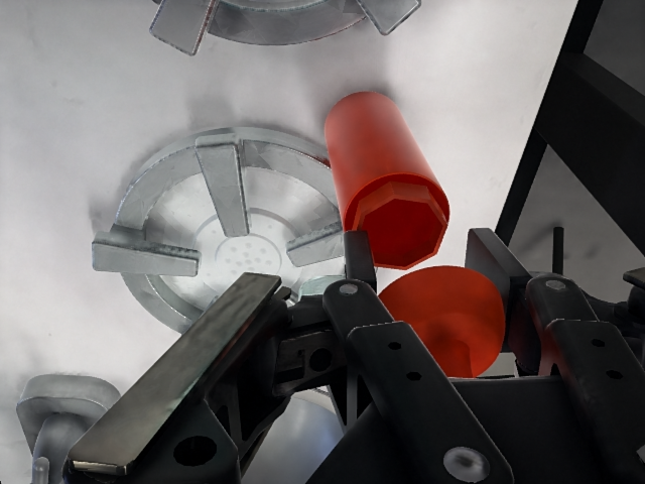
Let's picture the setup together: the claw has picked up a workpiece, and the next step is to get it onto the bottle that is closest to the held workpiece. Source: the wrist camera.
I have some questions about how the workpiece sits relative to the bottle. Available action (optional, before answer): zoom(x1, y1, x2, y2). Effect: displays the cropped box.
zoom(310, 140, 570, 400)
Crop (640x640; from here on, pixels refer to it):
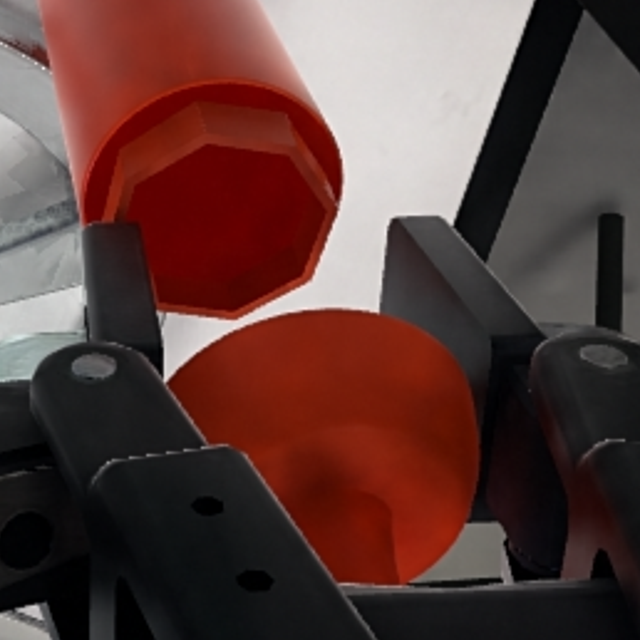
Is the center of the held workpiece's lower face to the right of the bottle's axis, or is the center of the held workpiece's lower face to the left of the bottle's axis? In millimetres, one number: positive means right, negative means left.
3.3
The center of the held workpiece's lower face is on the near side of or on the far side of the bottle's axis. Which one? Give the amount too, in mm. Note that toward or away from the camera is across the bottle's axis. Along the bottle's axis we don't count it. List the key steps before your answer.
Leading end at (304, 432), bottle at (220, 232)
Gap along the axis ≈ 32.4 mm
Pushed straight on, it lands at (254, 253)
Its miss has a component of 29.7 px to the far side
Scale that way ≈ 6.29 px/mm
Offset = 29.7 / 6.29 = 4.7 mm
Answer: Far side, 4.7 mm
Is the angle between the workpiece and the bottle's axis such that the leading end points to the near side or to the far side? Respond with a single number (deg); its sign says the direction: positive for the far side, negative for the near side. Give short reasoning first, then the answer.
If it were straight, the workpiece would be seen about 46° from end-on
It's seen about 47° from end-on
Its tail end leans 47 - 46 = 1° to the far side, so its leading end points to the near side
Answer: -1
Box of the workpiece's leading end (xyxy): [140, 306, 470, 541]
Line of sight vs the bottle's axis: 37°
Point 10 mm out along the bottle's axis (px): (232, 280)
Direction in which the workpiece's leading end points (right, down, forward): [-0.03, -0.60, 0.80]
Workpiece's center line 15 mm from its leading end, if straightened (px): (334, 540)
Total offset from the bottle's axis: 5.8 mm
